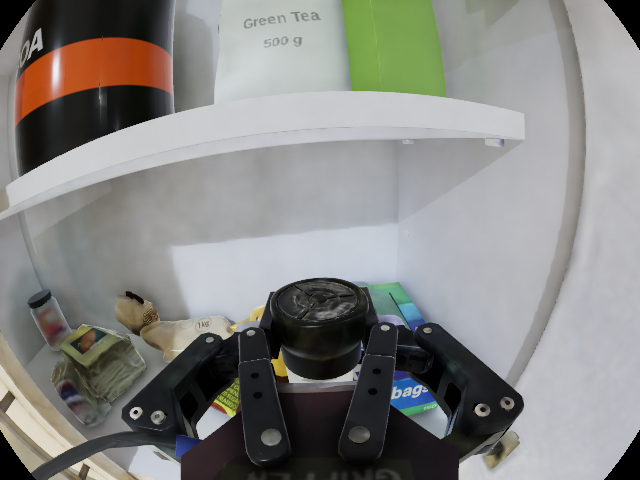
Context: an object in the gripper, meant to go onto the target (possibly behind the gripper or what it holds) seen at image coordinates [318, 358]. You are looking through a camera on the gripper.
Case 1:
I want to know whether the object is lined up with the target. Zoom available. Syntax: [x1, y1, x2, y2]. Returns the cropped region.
[250, 270, 380, 400]
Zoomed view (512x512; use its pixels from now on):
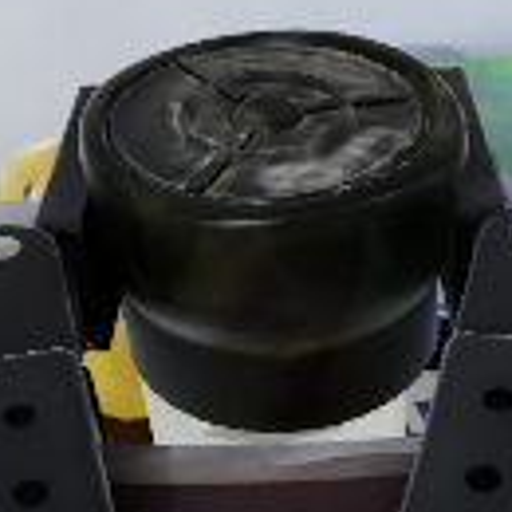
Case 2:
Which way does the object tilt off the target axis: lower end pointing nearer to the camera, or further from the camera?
nearer
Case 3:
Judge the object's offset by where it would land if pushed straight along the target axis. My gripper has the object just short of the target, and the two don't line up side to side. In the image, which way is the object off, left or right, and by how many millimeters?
Right, 2 mm
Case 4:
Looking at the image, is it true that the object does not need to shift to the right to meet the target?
Yes
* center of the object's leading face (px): (282, 327)
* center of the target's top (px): (269, 349)
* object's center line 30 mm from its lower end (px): (269, 164)
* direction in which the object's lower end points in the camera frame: [0.06, 0.96, 0.29]
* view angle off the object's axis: 48 degrees
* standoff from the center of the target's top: 4 mm
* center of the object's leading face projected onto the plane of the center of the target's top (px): (284, 346)
